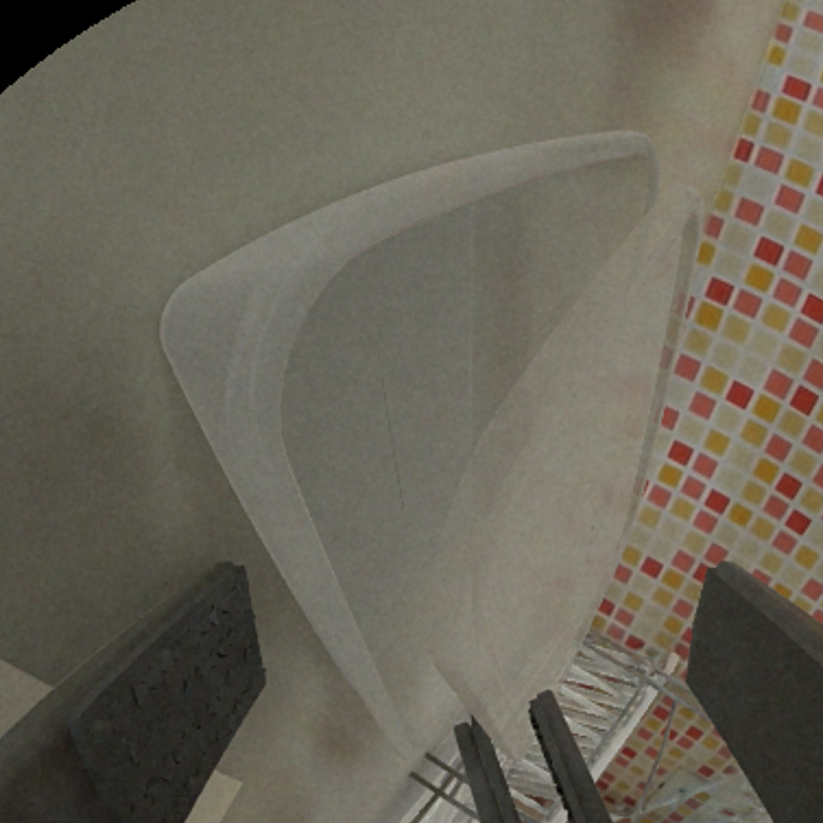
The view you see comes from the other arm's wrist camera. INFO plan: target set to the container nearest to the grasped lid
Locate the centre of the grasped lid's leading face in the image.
(585, 538)
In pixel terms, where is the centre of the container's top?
(515, 508)
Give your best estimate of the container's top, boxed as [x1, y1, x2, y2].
[166, 129, 675, 774]
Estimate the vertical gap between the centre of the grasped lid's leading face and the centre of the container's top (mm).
16 mm
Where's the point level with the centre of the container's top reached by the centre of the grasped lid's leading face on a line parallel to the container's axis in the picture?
(535, 512)
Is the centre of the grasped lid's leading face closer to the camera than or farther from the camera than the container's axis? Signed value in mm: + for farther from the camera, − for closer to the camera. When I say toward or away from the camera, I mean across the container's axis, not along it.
20
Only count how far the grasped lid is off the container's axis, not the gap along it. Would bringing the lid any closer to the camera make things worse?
No
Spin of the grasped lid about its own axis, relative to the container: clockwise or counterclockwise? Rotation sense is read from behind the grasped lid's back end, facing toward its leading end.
counterclockwise
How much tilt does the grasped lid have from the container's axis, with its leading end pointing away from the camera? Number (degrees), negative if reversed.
1
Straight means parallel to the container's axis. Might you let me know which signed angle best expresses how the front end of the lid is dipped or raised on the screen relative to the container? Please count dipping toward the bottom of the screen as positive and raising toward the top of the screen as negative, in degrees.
+6°
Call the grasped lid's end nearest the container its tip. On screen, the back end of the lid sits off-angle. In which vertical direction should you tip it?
Down
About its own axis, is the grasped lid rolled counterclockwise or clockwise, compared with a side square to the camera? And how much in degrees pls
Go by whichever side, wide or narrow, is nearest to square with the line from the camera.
clockwise, 29°
